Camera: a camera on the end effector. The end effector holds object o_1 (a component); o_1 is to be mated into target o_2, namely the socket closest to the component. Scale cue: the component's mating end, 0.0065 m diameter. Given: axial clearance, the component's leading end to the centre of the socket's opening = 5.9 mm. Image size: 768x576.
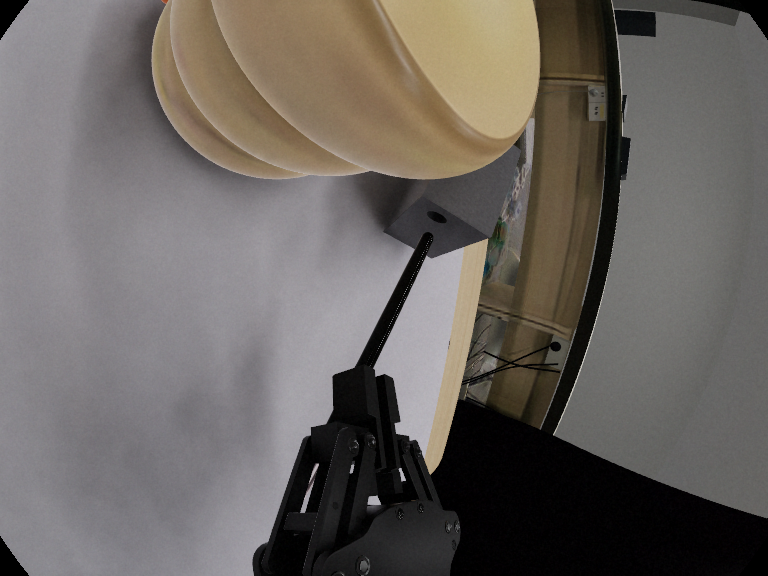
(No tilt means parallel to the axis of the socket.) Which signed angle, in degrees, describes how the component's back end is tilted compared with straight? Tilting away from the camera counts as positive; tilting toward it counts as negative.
-8°
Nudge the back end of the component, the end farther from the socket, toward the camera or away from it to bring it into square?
Away from it
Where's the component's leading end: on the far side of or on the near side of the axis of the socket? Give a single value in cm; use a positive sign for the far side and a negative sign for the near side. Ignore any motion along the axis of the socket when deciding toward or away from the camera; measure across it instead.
0.6
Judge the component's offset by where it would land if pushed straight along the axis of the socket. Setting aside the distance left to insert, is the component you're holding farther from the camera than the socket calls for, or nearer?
Farther
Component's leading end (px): (429, 233)
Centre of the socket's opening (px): (436, 217)
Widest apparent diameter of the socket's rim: 22 px
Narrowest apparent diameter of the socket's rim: 9 px
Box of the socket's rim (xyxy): [426, 211, 446, 223]
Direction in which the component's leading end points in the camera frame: [0.43, -0.86, 0.27]
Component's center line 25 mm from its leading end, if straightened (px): (407, 281)
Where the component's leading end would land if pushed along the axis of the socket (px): (434, 222)
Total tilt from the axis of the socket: 8°
